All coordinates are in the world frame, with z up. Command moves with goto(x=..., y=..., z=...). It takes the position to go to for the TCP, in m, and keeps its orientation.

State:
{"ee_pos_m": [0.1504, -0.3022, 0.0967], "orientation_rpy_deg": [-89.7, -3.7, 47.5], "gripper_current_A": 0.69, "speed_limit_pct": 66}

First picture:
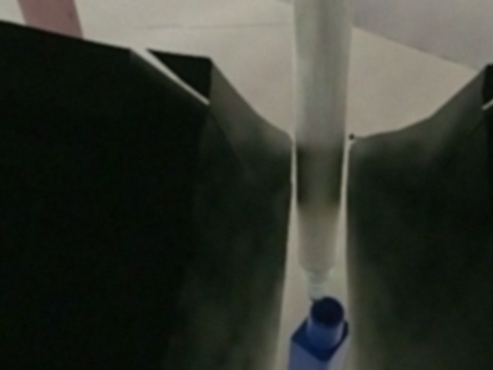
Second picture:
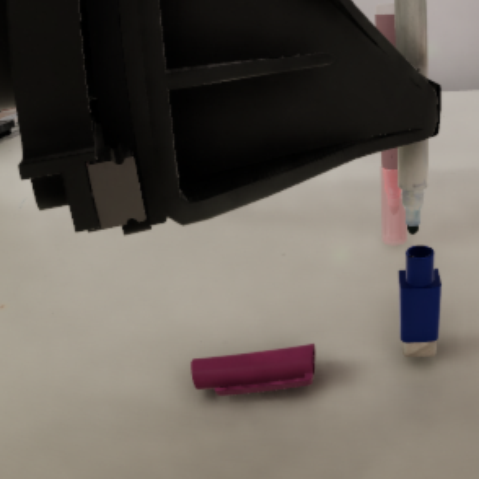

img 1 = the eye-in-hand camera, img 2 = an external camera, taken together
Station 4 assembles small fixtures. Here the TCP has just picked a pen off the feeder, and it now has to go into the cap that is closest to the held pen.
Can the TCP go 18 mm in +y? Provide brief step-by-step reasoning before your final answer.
Now at [0.1504, -0.3022, 0.0967]
Move by [0.0000, 0.0180, 0.0000]
x: 0.1504 + 0.0000 = 0.1504
y: -0.3022 + 0.0180 = -0.2842
z: 0.0967 + 0.0000 = 0.0967
=> goto(x=0.1504, y=-0.2842, z=0.0967)

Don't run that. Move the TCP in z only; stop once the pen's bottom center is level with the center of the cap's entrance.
goto(x=0.1504, y=-0.3022, z=0.0915)
